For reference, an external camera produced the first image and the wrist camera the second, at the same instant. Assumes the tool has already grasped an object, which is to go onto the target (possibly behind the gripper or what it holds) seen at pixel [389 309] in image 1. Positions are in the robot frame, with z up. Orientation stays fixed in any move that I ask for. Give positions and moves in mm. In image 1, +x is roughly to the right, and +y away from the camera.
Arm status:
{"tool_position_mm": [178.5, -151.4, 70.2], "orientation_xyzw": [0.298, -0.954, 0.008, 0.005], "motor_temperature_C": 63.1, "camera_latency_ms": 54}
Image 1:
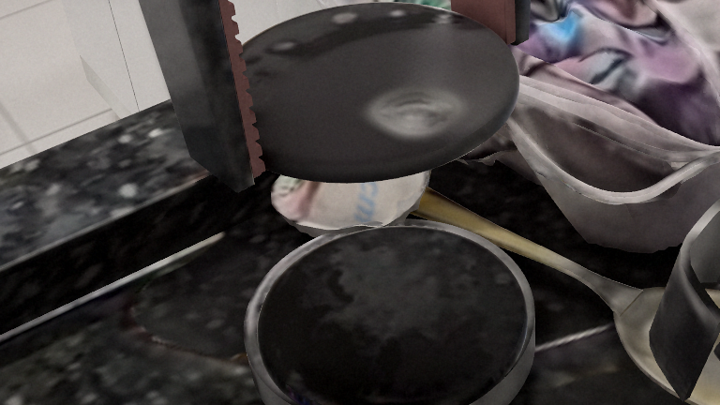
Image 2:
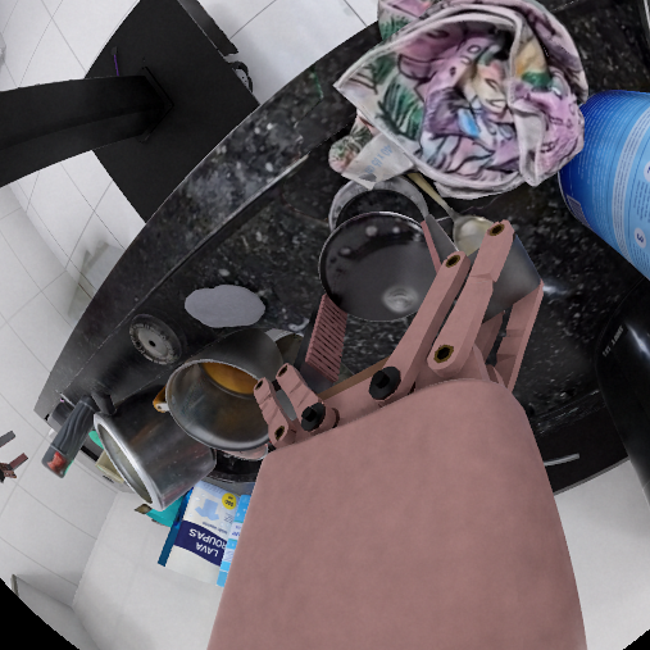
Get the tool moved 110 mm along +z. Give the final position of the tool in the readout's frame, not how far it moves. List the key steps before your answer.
Now at [178.5, -151.4, 70.2]
Move by [0.0, 0.0, 110.0]
x: 178.5 + 0.0 = 178.5
y: -151.4 + 0.0 = -151.4
z: 70.2 + 110.0 = 180.2
Answer: [178.5, -151.4, 180.2]

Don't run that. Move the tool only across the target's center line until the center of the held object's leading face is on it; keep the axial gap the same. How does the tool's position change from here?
[-0.4, -6.3, 0.0]
